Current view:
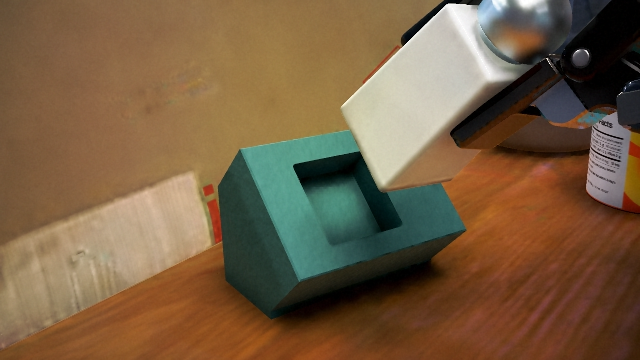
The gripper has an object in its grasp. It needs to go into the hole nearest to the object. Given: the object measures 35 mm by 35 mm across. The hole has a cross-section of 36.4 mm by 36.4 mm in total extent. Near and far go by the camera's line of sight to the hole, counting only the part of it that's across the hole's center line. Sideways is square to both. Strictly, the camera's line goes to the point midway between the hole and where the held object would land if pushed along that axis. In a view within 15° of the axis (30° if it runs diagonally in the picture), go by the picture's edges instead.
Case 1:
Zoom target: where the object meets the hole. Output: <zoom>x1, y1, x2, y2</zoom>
<zoom>220, 0, 570, 350</zoom>
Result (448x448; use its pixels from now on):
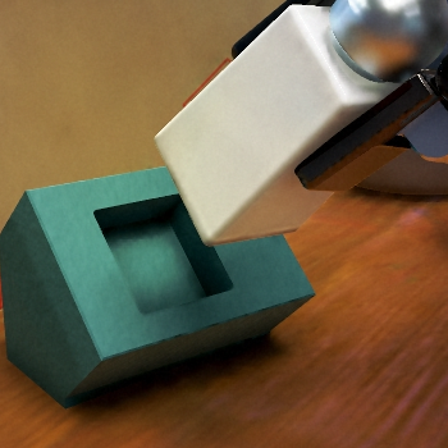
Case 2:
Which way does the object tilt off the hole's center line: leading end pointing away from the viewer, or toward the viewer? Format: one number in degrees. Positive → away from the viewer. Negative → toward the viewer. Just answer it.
-4
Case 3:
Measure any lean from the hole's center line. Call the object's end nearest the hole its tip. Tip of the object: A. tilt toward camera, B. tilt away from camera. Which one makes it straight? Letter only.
B
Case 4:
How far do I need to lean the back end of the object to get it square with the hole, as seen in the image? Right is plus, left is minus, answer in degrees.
-3°
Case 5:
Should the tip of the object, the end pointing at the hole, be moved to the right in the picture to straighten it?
Yes
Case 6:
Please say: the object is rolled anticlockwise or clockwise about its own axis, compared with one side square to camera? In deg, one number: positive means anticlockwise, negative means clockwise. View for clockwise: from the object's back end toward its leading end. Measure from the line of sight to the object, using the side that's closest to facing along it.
-27
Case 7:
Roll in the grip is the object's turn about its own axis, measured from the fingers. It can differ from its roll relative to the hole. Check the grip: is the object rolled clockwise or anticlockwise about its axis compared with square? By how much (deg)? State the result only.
clockwise, 1°
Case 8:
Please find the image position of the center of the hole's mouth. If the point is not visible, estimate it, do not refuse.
(164, 250)
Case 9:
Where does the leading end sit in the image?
(224, 186)
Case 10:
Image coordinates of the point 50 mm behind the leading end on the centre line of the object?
(340, 72)
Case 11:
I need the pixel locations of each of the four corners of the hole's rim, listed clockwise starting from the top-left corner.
(91, 210), (185, 192), (235, 288), (141, 315)
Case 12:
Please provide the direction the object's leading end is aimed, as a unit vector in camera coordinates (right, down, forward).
[-0.47, 0.51, 0.72]
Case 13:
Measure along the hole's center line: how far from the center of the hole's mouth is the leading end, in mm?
37.2 mm
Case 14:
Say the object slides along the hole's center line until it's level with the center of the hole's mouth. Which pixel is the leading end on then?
(166, 251)
